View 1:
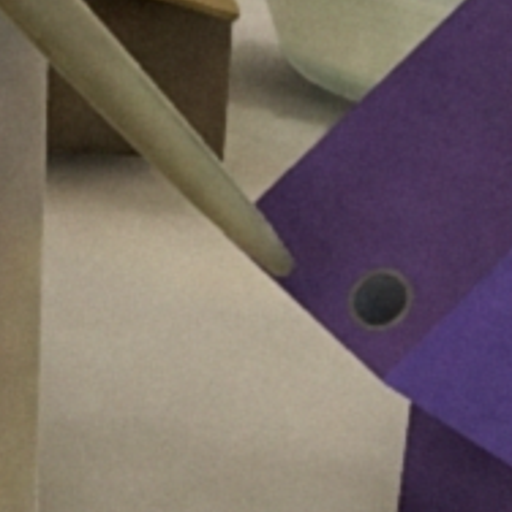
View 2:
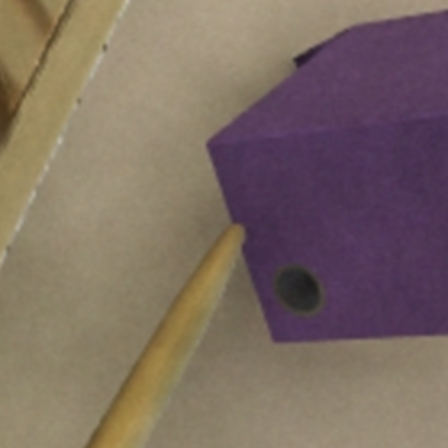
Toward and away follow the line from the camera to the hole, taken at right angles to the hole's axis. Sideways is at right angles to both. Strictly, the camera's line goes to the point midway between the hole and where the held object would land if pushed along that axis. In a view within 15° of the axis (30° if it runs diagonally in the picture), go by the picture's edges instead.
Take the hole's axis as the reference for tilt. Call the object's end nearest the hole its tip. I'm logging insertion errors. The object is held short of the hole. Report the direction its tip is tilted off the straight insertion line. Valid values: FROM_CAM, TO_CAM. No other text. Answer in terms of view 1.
FROM_CAM
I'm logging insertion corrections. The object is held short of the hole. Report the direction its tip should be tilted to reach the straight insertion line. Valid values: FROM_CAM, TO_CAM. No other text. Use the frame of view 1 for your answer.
TO_CAM
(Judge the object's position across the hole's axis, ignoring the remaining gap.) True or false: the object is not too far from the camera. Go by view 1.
False
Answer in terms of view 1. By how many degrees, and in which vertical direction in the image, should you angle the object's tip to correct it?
7° up
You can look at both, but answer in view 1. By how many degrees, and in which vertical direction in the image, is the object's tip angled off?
7° down
